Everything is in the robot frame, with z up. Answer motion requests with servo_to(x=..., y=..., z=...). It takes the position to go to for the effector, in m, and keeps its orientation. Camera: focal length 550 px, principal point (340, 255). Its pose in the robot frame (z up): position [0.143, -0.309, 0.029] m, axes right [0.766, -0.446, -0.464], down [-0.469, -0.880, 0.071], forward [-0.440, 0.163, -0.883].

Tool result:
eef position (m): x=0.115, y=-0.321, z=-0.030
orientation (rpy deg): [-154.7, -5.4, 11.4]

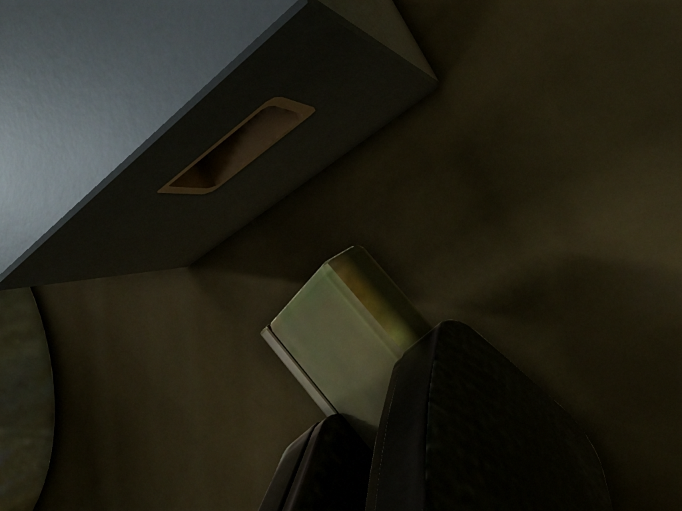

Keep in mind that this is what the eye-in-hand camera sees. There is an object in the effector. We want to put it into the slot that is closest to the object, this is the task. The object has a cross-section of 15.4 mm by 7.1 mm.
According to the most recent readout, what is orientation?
[-154.7, -5.4, 11.4]

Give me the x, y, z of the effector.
x=0.115, y=-0.321, z=-0.030
